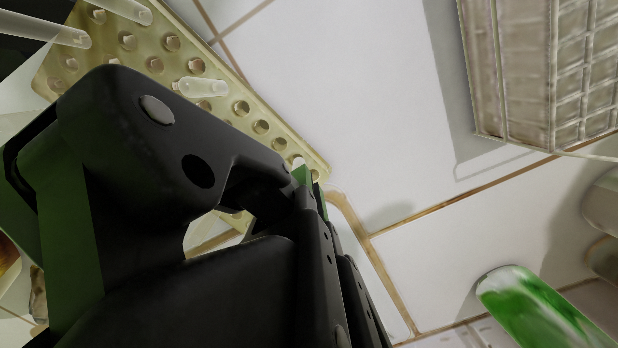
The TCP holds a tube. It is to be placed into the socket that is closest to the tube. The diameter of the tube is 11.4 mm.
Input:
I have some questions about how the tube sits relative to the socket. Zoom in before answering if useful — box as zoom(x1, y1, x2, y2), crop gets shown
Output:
zoom(260, 100, 360, 200)
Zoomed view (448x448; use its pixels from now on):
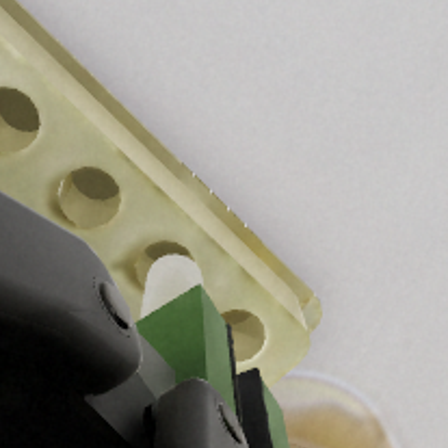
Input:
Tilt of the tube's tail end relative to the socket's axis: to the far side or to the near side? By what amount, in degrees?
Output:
0.4° to the near side
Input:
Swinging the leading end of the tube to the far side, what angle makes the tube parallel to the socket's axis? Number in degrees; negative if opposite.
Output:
-0.4
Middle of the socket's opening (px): (166, 269)
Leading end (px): (174, 280)
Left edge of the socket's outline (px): (135, 268)
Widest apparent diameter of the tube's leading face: 55 px
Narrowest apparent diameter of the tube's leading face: 52 px
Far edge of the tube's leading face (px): (173, 306)
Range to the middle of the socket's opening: 18.0 cm
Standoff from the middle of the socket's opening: 0.1 cm
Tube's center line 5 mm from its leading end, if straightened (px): (174, 288)
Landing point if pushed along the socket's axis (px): (174, 277)
